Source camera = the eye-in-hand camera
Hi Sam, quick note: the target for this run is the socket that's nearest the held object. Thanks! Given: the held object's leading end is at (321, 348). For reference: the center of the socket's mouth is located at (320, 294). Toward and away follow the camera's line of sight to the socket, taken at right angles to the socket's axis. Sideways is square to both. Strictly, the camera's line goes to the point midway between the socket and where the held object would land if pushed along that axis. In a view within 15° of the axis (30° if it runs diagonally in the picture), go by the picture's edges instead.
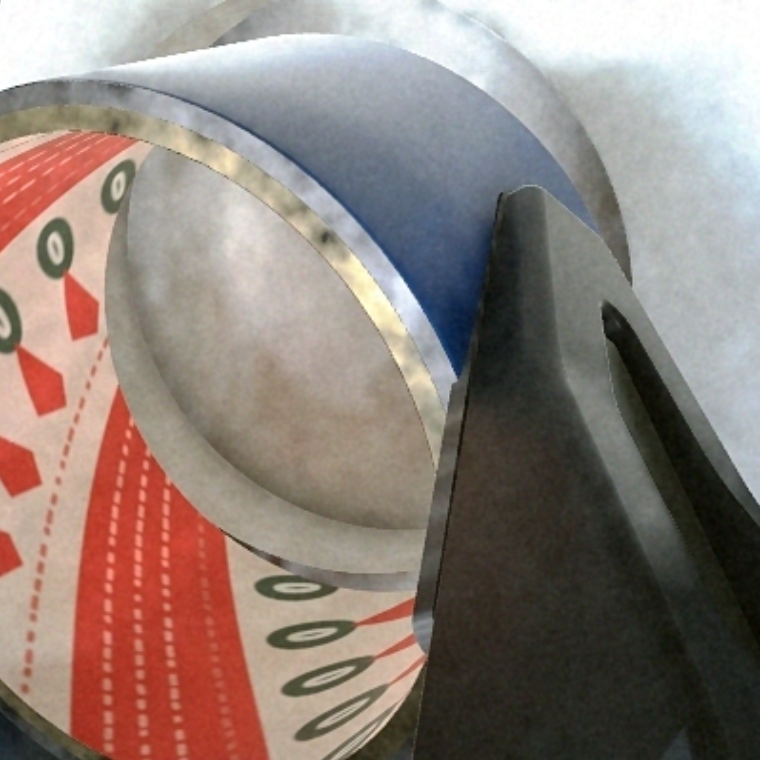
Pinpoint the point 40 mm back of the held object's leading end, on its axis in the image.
(157, 455)
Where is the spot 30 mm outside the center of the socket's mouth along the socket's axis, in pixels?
(223, 346)
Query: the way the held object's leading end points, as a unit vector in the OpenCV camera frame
[0.52, -0.32, 0.79]
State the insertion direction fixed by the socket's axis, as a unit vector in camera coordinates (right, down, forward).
[0.45, -0.27, 0.85]
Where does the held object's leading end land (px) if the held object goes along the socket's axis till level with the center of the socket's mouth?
(336, 339)
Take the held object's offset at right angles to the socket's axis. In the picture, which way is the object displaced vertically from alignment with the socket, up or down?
Down
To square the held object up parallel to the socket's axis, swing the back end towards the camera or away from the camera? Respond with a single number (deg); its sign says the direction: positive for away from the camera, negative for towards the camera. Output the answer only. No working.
-6
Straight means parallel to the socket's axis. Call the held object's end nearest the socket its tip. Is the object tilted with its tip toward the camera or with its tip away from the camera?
It's tilted 6° with its tip toward the camera.
